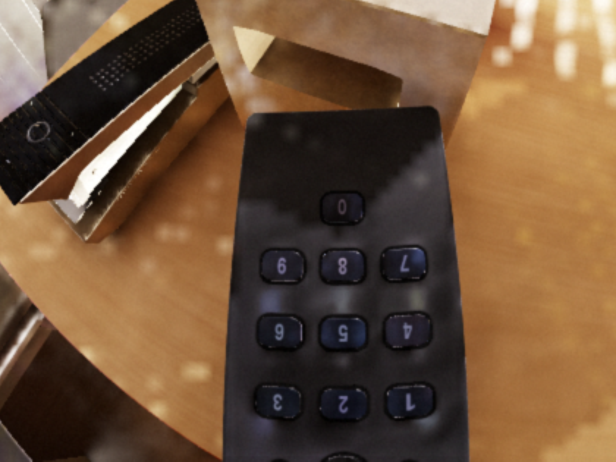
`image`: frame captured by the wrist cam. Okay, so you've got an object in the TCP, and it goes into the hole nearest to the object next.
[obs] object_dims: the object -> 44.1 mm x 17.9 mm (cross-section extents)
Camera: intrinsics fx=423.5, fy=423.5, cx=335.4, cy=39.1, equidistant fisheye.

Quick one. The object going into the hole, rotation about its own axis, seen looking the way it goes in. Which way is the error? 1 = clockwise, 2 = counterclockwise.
2
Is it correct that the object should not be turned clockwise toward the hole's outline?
No
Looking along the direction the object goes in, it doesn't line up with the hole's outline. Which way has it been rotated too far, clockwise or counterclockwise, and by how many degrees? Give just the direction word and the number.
counterclockwise 2
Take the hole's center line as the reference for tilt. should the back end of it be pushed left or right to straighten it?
left
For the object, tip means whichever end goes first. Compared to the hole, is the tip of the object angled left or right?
Left.
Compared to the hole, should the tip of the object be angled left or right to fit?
Right.
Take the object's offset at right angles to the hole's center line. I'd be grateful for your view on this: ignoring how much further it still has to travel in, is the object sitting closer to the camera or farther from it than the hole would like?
closer
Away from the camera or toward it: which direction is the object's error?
Toward the camera.
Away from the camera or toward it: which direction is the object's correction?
Away from the camera.
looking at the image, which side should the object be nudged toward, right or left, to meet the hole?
left
